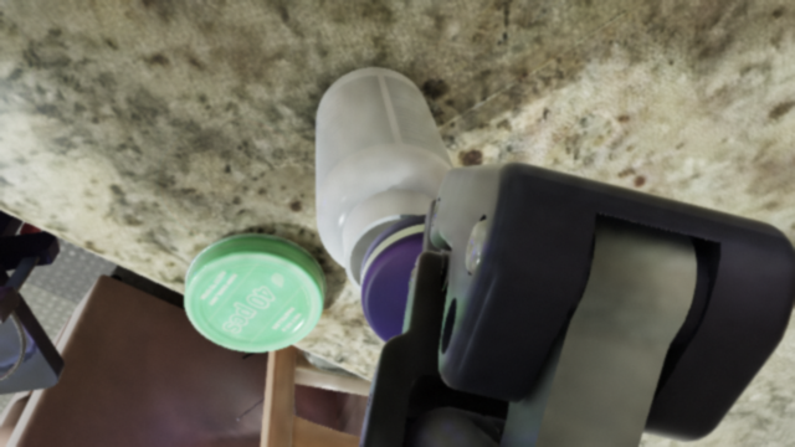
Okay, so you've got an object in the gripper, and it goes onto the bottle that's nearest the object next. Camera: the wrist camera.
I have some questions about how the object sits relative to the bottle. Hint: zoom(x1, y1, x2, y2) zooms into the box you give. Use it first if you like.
zoom(240, 90, 530, 380)
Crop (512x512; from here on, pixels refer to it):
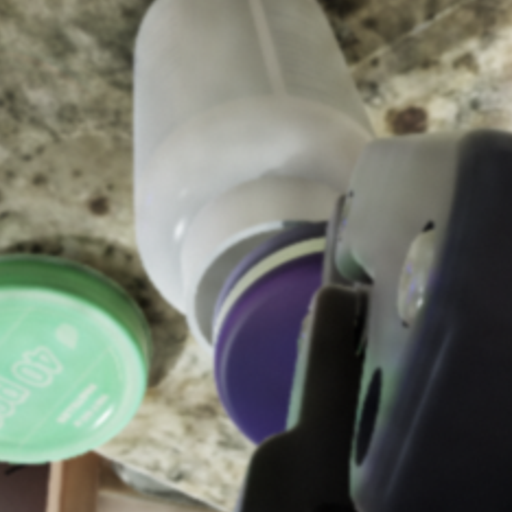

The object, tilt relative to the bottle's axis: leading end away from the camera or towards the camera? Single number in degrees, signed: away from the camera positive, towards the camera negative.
+8

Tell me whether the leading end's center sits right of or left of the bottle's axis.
right

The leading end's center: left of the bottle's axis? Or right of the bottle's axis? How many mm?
7.0 mm right

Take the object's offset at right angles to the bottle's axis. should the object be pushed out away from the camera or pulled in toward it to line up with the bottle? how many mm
pulled in toward the camera, 2.8 mm

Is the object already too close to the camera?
No

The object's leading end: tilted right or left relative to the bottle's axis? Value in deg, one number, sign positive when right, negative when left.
+2

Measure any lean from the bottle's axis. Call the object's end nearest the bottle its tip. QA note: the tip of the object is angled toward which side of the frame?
Right

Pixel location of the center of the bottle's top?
(284, 302)

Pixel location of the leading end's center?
(331, 324)

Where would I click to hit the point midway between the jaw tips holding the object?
(359, 338)

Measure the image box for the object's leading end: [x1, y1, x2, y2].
[213, 218, 448, 420]

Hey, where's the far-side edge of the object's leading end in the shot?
(351, 417)

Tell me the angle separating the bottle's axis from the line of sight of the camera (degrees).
39

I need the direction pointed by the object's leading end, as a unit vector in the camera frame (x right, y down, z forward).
[-0.06, -0.45, 0.89]

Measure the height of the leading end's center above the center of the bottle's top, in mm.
5.2

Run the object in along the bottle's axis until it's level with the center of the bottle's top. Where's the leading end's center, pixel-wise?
(326, 305)

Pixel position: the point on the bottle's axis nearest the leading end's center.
(288, 321)
